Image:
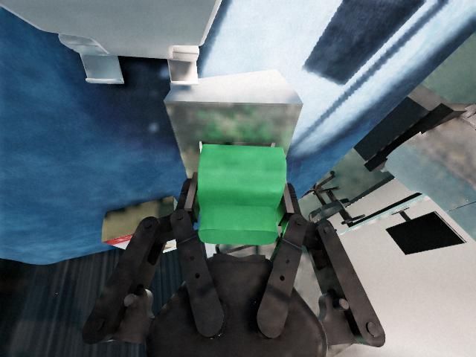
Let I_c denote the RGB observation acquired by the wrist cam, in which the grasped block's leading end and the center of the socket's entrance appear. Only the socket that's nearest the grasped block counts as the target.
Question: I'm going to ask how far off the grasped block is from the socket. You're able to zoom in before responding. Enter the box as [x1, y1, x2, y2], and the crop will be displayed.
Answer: [150, 100, 320, 270]
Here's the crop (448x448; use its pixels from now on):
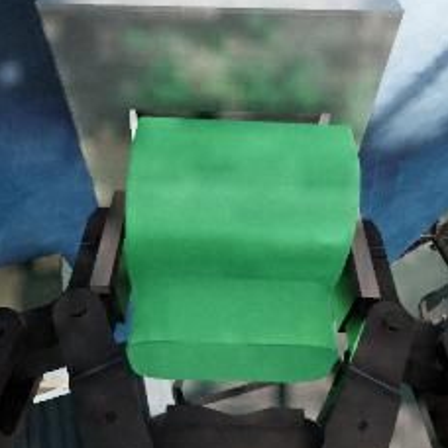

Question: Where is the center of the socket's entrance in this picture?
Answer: (224, 179)

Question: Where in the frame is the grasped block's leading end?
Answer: (234, 188)

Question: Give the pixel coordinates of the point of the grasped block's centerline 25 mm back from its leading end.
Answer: (234, 245)

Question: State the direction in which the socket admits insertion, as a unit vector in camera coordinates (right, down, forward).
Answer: [-0.01, -0.76, 0.65]

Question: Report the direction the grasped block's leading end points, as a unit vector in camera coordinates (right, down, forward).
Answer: [0.01, -0.76, 0.65]

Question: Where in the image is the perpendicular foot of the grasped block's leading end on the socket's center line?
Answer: (224, 197)

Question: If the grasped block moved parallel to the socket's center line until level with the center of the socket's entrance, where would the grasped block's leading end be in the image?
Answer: (234, 170)

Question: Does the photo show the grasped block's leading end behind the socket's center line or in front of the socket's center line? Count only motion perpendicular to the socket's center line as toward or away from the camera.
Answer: in front

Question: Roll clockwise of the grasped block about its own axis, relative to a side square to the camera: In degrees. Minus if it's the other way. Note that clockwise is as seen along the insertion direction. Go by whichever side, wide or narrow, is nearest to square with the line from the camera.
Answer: +3

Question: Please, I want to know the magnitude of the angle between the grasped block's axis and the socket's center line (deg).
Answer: 1
